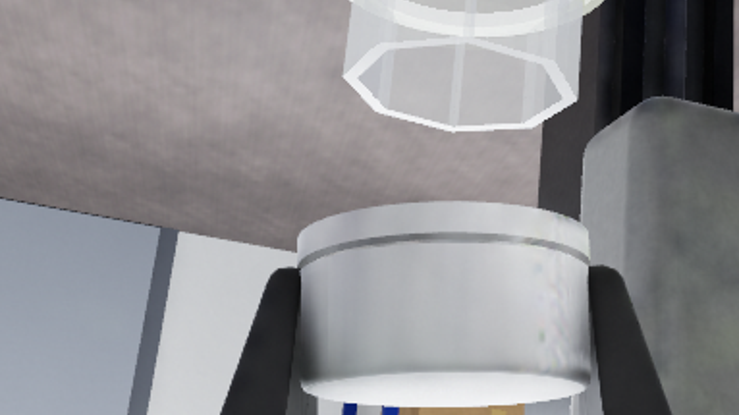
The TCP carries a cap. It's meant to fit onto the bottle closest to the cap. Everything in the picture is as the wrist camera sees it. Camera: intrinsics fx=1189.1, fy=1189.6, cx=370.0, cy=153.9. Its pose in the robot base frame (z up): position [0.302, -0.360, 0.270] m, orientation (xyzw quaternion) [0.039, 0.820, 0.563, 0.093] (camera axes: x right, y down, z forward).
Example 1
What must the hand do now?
Tilt the cap's rear end 6 deg to the left and 2 deg toward the viewer, pivoting on its leading end. Move the cap 7.6 mm toward the viewer. Then push it straight on.
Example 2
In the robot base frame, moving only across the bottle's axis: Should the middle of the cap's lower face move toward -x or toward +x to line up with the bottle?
-x
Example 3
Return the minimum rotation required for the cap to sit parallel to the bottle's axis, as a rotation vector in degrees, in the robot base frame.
[3, 6, 0]
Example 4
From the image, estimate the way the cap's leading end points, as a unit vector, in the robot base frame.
[0.10, -0.06, -0.99]
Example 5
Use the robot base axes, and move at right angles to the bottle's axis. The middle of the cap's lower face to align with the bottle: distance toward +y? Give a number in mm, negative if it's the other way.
-7.5
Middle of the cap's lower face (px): (442, 241)
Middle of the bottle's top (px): (458, 88)
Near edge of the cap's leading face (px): (446, 201)
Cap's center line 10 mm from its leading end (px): (444, 334)
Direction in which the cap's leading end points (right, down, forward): [0.00, -0.95, 0.31]
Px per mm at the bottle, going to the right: 9.5
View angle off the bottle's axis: 66 deg
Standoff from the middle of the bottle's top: 14.7 mm
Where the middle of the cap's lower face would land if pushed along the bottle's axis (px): (453, 115)
